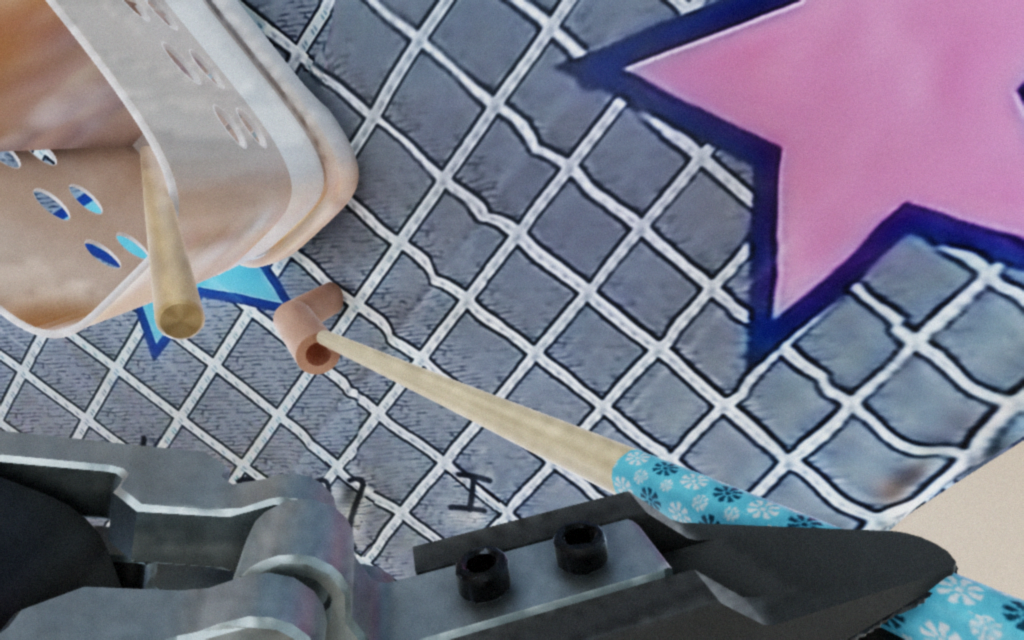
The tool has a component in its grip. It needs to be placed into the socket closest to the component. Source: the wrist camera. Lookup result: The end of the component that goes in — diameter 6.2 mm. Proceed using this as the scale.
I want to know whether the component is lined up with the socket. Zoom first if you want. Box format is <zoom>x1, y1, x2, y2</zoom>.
<zoom>260, 260, 380, 380</zoom>
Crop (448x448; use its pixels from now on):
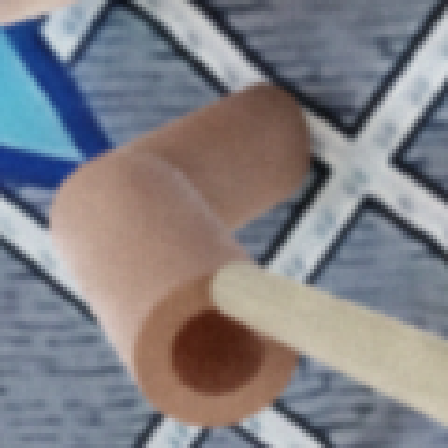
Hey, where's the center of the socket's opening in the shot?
(218, 351)
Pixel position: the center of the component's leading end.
(235, 287)
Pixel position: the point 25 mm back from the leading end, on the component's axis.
(325, 327)
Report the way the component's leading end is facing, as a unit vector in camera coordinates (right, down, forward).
[-0.58, -0.13, 0.80]
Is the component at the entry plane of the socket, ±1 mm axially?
Yes
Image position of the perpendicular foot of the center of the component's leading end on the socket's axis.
(221, 354)
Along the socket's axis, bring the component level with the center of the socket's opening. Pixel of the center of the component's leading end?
(233, 284)
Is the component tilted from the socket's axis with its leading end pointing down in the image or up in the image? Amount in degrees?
9 deg down
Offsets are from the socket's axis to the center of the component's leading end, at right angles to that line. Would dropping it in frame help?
Yes
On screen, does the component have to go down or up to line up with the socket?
Down
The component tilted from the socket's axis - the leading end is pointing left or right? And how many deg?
6 deg left
